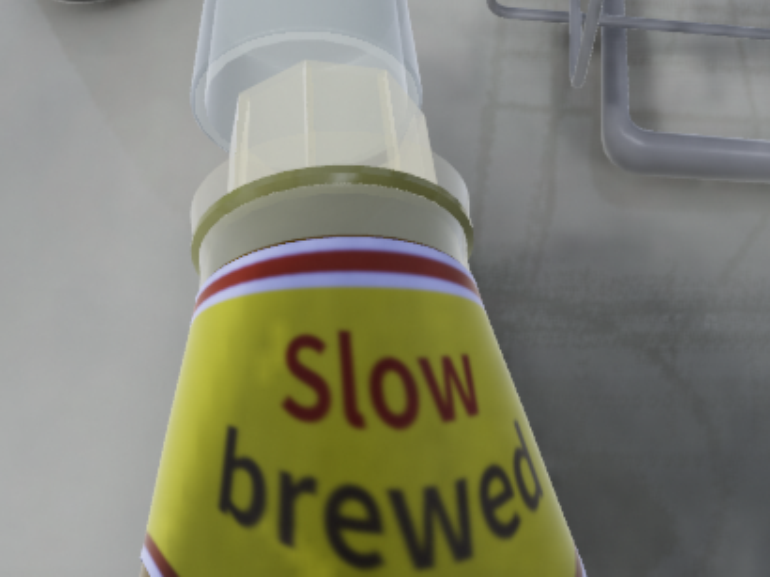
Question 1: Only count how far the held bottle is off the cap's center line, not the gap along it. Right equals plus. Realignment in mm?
-3 mm

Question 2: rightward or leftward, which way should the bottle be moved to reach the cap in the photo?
leftward

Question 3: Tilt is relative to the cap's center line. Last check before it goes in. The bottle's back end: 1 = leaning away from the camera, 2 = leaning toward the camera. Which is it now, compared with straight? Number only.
2

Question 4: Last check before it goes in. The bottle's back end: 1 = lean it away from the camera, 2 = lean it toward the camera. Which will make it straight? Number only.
1
